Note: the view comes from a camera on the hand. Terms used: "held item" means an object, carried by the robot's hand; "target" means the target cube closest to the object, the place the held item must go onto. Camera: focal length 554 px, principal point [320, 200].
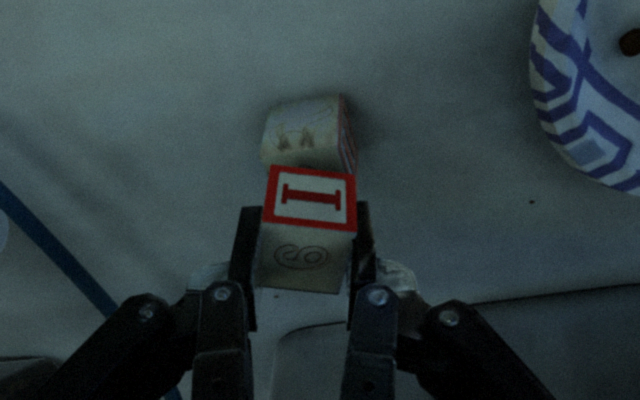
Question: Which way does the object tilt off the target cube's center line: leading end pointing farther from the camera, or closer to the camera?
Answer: Farther
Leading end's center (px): [306, 201]
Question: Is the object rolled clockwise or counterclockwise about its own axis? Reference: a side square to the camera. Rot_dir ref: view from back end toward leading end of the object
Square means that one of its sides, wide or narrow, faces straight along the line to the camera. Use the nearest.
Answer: Clockwise
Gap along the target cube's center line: 11.0 mm
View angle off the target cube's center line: 44 degrees
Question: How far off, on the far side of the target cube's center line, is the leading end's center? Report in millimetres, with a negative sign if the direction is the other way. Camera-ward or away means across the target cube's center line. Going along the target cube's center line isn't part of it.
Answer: 0.0
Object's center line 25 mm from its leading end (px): [304, 251]
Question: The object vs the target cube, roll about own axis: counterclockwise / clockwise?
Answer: Clockwise
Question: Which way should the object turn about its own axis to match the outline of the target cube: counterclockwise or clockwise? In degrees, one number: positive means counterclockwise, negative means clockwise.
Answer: 25
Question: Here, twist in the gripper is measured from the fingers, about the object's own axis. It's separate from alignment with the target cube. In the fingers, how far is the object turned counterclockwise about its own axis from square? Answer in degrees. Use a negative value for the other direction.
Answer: -9
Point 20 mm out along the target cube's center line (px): [304, 220]
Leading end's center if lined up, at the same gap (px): [306, 201]
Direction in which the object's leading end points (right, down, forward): [0.01, -0.65, 0.76]
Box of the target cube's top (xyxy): [257, 143, 357, 213]
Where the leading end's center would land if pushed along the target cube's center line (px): [309, 180]
